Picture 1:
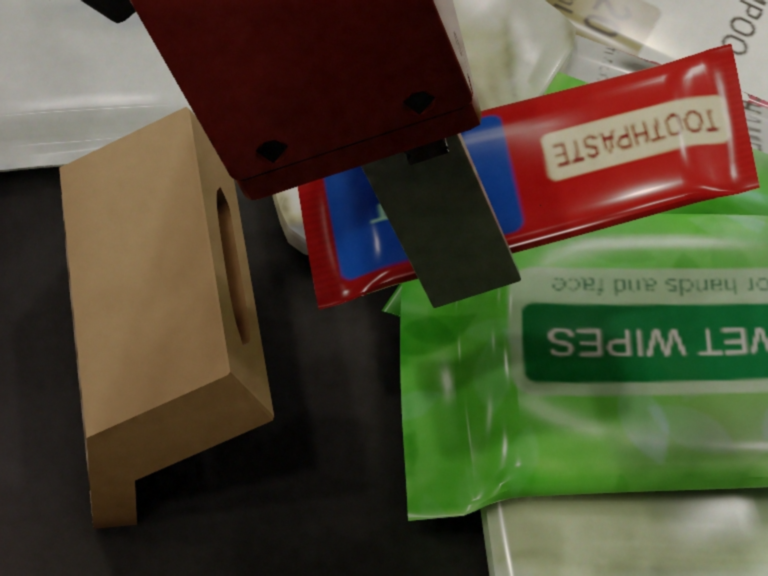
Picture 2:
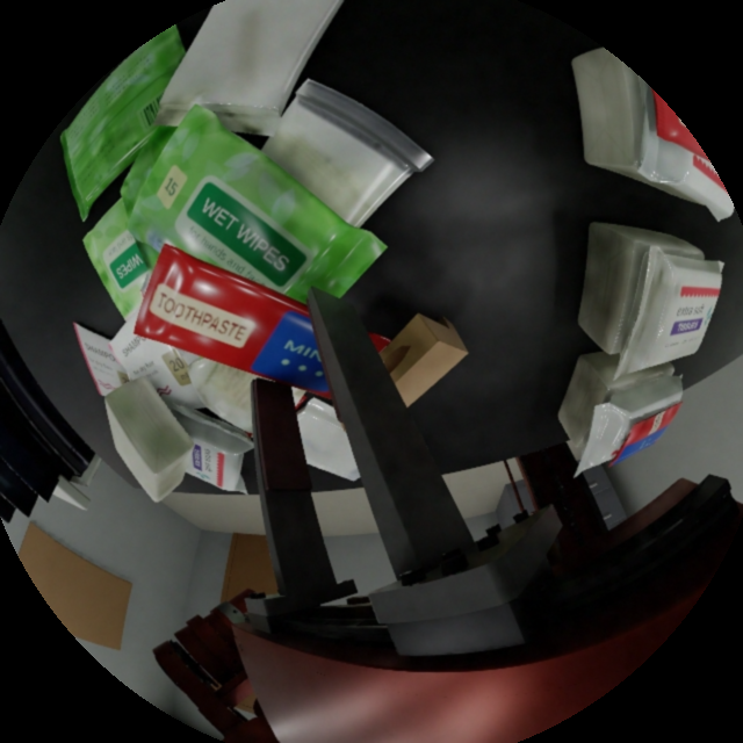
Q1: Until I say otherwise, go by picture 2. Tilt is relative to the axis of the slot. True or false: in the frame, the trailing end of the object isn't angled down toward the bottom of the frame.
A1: True
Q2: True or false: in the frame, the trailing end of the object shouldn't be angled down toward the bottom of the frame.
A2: False
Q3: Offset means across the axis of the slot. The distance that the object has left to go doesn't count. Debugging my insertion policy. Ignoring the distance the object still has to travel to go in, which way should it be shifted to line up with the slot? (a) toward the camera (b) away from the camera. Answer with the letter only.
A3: b
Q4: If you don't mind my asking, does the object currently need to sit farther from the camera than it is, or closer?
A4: farther
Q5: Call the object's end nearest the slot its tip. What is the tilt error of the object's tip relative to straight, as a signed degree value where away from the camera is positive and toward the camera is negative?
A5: -9°
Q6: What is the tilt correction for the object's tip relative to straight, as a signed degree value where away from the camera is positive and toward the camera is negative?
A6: +9°
